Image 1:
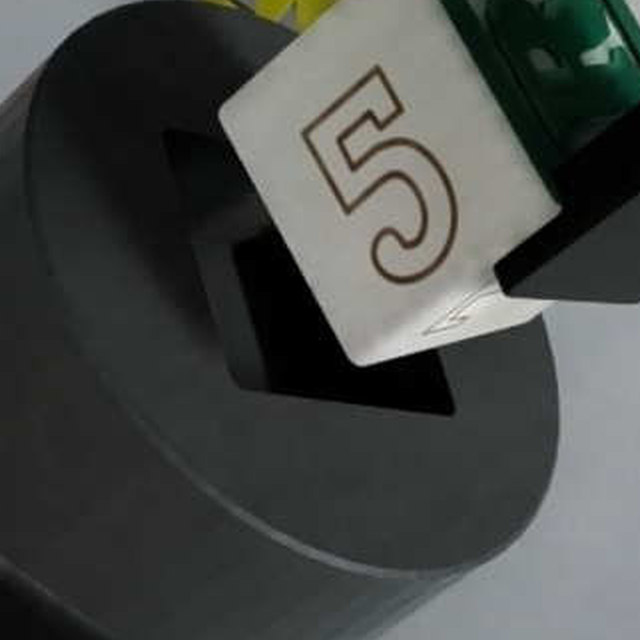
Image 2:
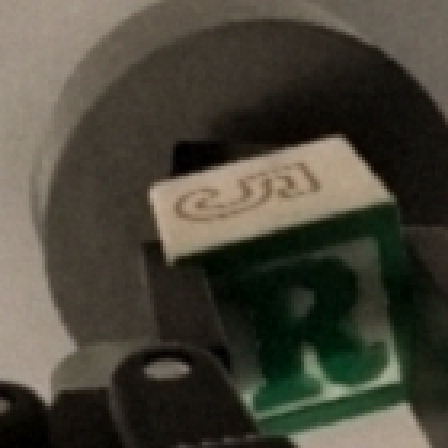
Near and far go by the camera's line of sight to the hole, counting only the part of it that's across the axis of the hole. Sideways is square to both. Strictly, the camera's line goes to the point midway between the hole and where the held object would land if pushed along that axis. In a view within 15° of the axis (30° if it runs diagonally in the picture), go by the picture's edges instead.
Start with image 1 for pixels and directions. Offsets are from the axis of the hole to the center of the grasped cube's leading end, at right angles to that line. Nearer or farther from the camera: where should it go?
farther
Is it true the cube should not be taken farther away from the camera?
No
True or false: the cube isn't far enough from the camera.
True
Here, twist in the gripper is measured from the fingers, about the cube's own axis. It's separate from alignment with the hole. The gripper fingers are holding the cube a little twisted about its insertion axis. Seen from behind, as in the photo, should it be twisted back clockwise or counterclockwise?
Clockwise
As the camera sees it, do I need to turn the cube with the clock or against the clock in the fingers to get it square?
with
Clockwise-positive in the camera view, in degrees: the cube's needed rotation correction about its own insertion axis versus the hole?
18°
